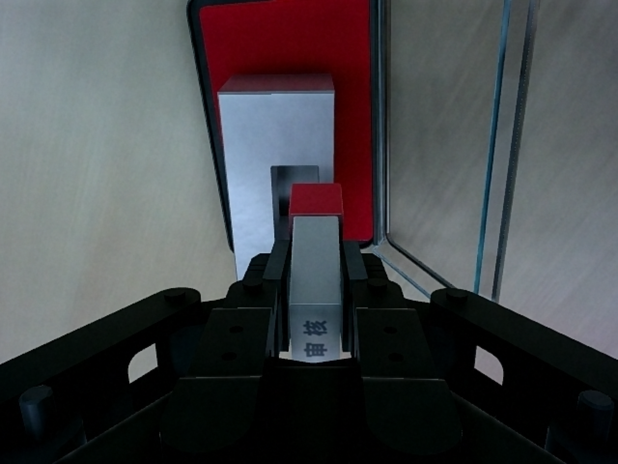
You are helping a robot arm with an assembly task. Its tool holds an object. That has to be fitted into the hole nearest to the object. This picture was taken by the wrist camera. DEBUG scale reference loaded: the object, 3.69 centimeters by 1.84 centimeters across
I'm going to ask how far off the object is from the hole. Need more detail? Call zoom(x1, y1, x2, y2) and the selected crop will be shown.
zoom(150, 90, 440, 380)
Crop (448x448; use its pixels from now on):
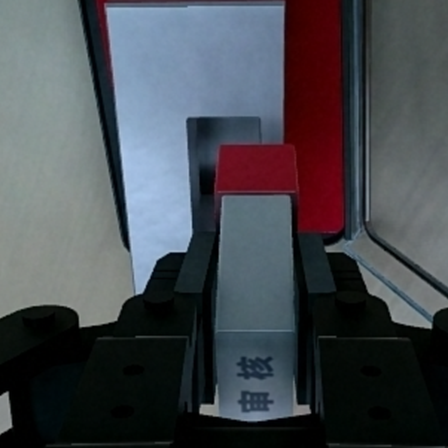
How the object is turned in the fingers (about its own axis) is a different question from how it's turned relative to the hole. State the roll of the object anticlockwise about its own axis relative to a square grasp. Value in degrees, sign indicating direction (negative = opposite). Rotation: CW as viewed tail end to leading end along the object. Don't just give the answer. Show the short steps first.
Across its leading end, its midline runs from (221, 208) to (293, 208)
Square in the fingers, that would run from (221, 208) to (293, 208)
So it's rolled about 0°
Final answer: 0
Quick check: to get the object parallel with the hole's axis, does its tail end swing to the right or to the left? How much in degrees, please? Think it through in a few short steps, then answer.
Leading end at (257, 208)
50 mm back along its center line: (256, 346)
If it were straight, that would be at (259, 326)
The difference has a component of 2.3 px to the left
At about 5.13 px/mm, that's 2.3 / 5.13 = 0.4 mm
Its tail end leans asin(0.4 / 50) = 0° that way
Final answer: 0°
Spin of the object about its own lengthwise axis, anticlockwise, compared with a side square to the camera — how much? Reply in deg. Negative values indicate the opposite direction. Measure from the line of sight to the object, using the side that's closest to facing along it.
1
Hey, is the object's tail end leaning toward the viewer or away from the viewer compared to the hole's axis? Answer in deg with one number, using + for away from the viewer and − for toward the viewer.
6
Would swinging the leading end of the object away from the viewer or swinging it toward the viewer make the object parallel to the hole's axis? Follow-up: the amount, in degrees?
6° away
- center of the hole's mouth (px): (225, 183)
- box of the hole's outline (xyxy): [185, 116, 261, 244]
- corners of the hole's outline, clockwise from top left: (185, 117), (260, 116), (261, 243), (193, 244)
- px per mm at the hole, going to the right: 3.7
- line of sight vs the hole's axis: 25°
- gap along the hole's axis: 14.2 mm
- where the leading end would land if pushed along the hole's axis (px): (256, 184)
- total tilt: 6°
